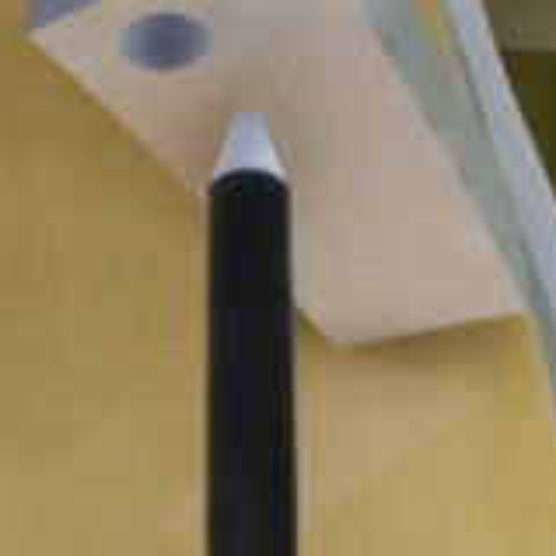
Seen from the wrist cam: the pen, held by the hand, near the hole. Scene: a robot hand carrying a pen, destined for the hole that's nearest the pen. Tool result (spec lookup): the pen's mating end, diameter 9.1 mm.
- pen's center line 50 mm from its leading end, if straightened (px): (260, 461)
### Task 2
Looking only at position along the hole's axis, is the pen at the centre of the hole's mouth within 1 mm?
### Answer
no
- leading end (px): (247, 108)
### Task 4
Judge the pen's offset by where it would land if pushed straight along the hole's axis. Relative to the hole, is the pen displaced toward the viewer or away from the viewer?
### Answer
Away from the viewer
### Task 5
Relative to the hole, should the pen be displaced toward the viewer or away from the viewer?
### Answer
Toward the viewer
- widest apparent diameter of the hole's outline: 91 px
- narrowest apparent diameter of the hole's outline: 58 px
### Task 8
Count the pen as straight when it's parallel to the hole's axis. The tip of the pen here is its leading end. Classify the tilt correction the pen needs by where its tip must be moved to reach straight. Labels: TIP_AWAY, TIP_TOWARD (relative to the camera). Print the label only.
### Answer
TIP_AWAY
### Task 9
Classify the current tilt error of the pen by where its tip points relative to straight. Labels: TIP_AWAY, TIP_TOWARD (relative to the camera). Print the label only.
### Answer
TIP_TOWARD
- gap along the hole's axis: 3.6 mm
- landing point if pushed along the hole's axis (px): (246, 89)
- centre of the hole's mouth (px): (163, 42)
